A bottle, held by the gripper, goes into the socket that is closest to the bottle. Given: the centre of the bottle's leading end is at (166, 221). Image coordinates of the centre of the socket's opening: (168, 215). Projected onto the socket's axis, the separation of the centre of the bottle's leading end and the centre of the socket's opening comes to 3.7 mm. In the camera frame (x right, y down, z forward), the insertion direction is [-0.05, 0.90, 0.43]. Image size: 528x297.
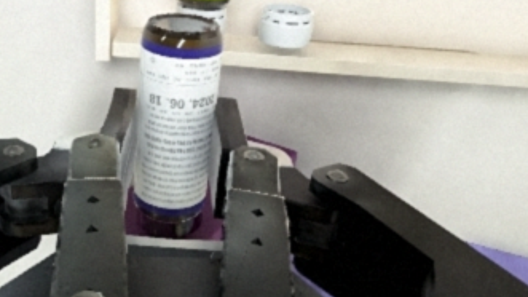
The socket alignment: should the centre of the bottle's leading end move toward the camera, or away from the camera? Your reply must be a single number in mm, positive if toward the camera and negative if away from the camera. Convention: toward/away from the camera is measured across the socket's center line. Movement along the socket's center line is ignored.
-8.9

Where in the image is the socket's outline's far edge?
(169, 196)

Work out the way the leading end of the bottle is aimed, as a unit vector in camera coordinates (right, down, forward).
[-0.06, 0.90, 0.44]

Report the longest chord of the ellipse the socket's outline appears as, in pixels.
69 px

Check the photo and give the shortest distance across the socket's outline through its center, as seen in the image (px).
40 px

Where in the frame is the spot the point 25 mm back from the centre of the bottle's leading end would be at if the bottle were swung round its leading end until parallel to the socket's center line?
(171, 157)

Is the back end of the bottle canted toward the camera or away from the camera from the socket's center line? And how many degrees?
0 degrees

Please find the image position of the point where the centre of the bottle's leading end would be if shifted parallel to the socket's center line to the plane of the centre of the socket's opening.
(166, 230)

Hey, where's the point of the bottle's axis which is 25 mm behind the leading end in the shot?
(172, 158)
